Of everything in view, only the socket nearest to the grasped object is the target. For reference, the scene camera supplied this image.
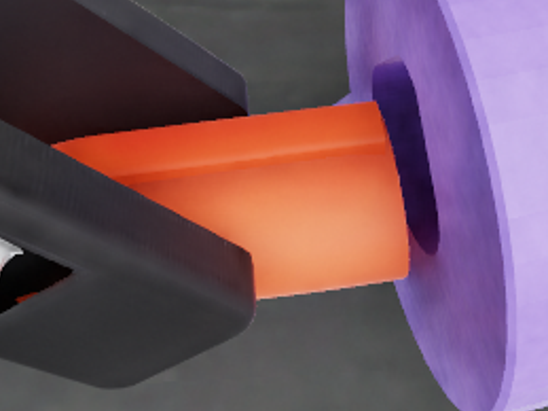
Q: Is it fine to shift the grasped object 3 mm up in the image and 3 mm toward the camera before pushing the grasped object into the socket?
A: Not yet. Tilt the grasped object's tail end 3.8° down in the image and 4.5° toward the camera, pivoting on its leading end. Then make that move, and guide it straight in.
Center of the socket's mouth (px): (401, 147)
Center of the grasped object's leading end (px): (389, 179)
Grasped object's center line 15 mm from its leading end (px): (266, 196)
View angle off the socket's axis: 76.2°
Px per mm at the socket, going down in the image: 8.7
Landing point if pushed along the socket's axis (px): (401, 176)
